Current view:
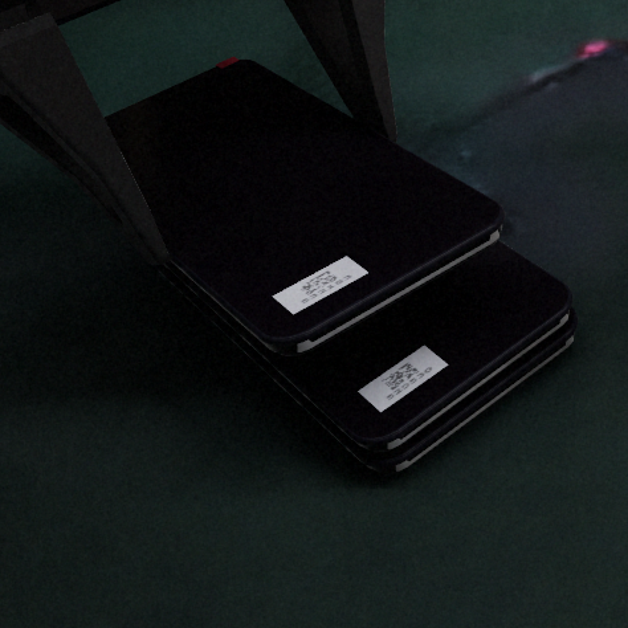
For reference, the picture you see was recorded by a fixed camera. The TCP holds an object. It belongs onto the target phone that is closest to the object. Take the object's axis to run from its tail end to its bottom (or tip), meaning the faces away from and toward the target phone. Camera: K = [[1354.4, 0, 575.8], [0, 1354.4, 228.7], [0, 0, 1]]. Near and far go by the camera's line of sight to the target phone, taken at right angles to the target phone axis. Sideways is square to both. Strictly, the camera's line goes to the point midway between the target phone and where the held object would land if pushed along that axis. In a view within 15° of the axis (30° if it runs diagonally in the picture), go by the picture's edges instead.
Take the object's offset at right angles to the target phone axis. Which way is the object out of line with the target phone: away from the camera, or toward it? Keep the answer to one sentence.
It is out of line away from the camera.
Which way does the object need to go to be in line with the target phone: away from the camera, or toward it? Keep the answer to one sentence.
It needs to go toward the camera.
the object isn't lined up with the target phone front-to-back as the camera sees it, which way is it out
back, away from the camera
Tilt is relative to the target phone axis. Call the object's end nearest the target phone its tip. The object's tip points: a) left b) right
a
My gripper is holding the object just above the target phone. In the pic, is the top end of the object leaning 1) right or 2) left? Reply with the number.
1
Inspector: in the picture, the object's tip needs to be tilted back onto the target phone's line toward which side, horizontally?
Right
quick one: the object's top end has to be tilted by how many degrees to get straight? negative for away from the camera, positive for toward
+5°
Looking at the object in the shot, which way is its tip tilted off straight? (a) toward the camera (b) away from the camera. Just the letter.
a
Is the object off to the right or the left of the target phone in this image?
The left
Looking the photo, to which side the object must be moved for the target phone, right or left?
Right
